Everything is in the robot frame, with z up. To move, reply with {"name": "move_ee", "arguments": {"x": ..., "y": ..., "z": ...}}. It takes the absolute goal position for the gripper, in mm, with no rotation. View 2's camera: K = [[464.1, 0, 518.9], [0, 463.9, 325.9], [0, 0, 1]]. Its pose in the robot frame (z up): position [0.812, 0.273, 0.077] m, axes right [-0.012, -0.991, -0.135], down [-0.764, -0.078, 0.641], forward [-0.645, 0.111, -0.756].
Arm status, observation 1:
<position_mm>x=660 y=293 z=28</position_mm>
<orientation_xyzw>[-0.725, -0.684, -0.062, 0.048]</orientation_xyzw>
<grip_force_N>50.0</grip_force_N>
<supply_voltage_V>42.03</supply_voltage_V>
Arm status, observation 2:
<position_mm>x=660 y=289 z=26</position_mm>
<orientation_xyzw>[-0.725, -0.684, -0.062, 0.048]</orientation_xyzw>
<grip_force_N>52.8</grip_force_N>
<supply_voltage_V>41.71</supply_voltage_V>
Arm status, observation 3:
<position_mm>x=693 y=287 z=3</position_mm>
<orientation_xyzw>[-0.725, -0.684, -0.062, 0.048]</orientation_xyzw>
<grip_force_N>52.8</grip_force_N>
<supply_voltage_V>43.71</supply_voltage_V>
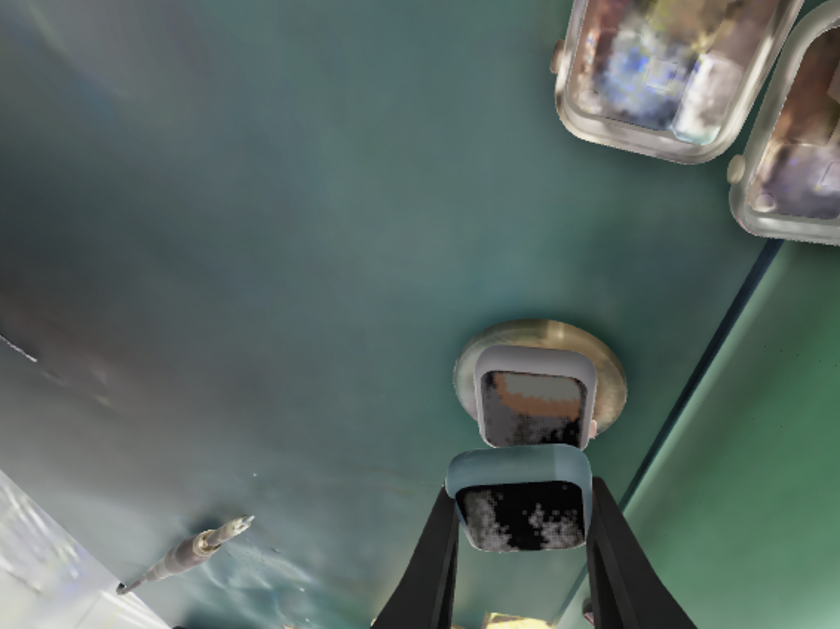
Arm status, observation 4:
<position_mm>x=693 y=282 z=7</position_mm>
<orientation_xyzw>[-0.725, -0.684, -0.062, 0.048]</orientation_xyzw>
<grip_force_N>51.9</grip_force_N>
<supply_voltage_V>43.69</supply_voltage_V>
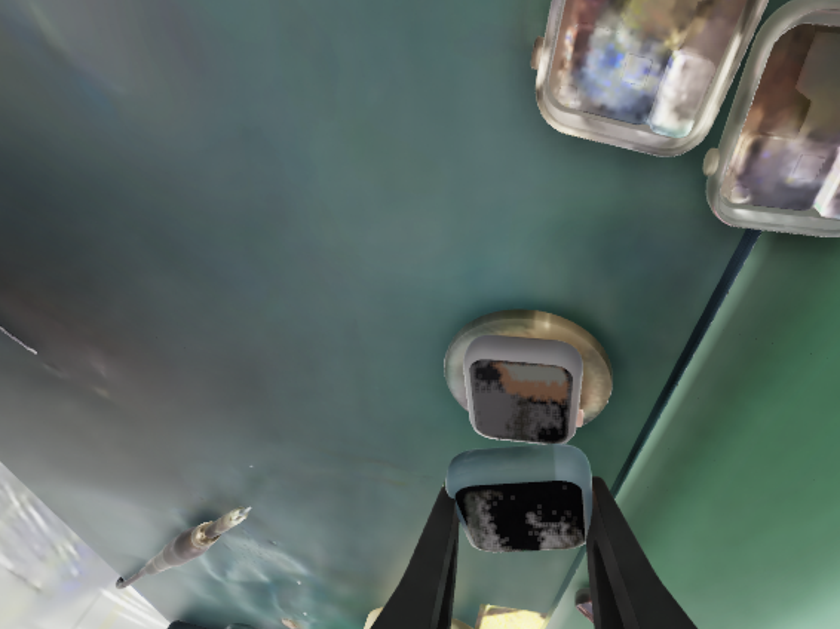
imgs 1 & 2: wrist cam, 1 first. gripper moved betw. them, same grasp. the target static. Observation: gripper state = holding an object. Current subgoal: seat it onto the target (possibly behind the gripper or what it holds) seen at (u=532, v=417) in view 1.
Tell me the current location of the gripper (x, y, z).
x=693 y=282 z=7

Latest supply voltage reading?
43.69 V

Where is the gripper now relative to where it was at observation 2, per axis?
x=33 y=-7 z=-19
